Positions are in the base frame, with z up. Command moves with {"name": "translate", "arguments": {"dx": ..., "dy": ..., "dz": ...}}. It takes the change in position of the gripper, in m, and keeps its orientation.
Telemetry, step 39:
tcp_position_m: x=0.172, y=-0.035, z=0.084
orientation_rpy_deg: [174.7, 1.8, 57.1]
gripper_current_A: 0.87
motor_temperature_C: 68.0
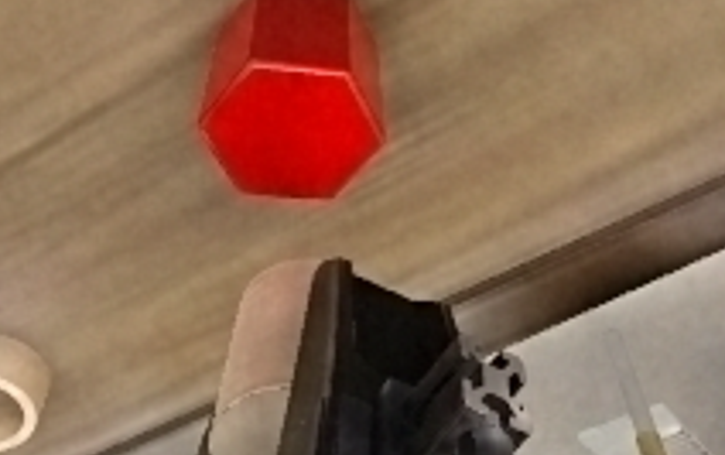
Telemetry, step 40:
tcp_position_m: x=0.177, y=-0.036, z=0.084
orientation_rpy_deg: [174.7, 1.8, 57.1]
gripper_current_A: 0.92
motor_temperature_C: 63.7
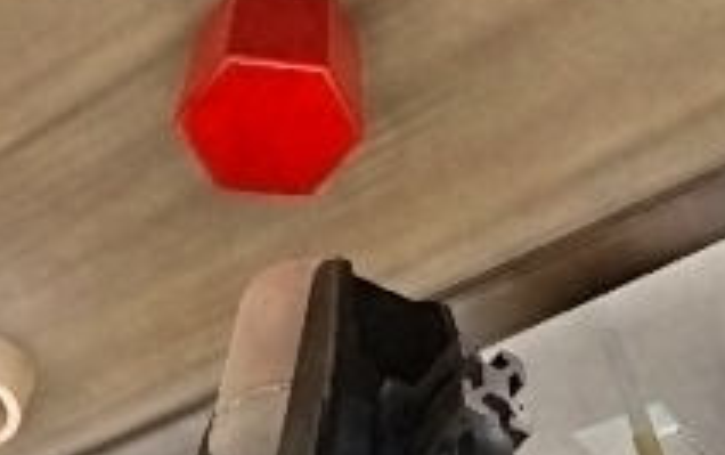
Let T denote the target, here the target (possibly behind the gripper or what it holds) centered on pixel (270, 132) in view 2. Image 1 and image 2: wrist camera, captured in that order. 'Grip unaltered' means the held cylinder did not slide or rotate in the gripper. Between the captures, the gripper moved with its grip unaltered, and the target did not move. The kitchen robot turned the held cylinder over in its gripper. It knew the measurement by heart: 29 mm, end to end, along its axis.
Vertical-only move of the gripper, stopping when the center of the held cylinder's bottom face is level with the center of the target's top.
{"name": "translate", "arguments": {"dx": 0.000, "dy": 0.000, "dz": -0.036}}

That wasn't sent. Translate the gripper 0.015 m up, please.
{"name": "translate", "arguments": {"dx": 0.000, "dy": 0.000, "dz": 0.015}}
